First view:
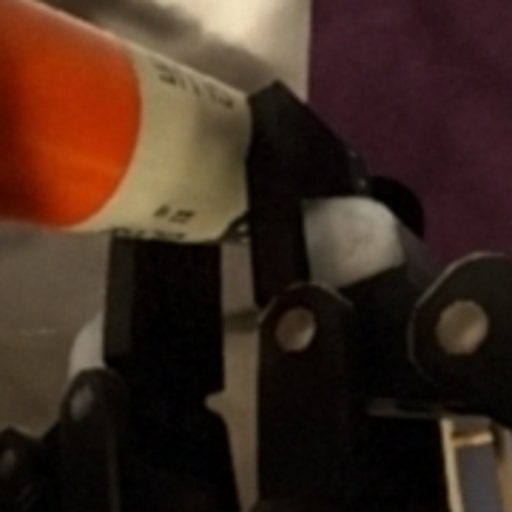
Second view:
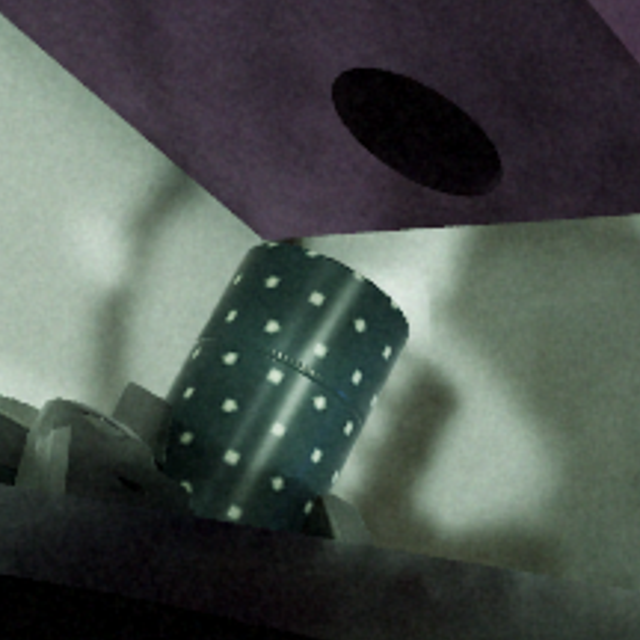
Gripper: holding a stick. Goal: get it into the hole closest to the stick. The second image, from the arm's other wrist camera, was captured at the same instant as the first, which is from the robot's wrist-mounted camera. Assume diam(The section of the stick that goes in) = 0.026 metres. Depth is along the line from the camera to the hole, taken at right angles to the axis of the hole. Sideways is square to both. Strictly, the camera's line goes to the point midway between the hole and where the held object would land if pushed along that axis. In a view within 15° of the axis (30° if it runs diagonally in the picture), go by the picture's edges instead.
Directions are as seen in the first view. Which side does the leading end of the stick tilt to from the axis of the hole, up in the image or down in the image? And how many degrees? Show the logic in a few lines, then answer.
Leading end at (318, 192)
50 mm back along its center line: (173, 156)
If it were straight, that would be at (184, 127)
The difference has a component of 30.4 px down in the image
At about 6.44 px/mm, that's 30.4 / 6.44 = 4.7 mm
Its tail end leans asin(4.7 / 50) = 5° that way, so its leading end points up in the image
=> 5 degrees up

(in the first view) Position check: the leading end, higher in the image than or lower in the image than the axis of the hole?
Higher

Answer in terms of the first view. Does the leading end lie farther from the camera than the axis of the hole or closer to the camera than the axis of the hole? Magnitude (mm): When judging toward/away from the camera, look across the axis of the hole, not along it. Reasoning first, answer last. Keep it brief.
The first view: leading end at (318, 192), hole at (372, 228)
The second view: leading end at (327, 294), hole at (415, 135)
Let g be the gap along the axis, d the offset away from the first view's camera, and s the offset downward in the first view
s ≈ -2.3 mm
In the first view it looks 14.0 mm out along the axis: 0.37 g + 0.93 d + 0.02 s = 14.0
In the second view it looks 24.7 mm out along the axis: 0.9 g + 0.35 d - 0.27 s = 24.7
Solving: g = 24.7 mm, d = 5.3 mm
=> 5.3 mm farther

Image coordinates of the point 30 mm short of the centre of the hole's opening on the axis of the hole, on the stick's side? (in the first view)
(323, 206)

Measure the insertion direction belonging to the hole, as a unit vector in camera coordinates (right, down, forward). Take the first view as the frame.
[0.41, 0.22, 0.89]

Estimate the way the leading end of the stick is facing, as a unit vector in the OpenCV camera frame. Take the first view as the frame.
[0.44, 0.13, 0.89]

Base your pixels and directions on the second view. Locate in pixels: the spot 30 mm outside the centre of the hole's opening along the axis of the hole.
(307, 309)

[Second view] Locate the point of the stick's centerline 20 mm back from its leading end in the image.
(264, 416)

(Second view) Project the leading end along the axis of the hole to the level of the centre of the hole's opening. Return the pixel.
(414, 154)

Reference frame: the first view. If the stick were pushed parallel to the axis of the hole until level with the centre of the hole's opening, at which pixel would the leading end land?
(359, 212)

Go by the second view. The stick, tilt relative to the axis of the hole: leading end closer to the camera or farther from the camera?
Farther

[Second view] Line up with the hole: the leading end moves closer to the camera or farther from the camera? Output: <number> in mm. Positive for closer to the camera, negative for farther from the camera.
5.4

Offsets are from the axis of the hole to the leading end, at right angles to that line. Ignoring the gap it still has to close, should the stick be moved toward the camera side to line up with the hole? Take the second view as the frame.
Yes
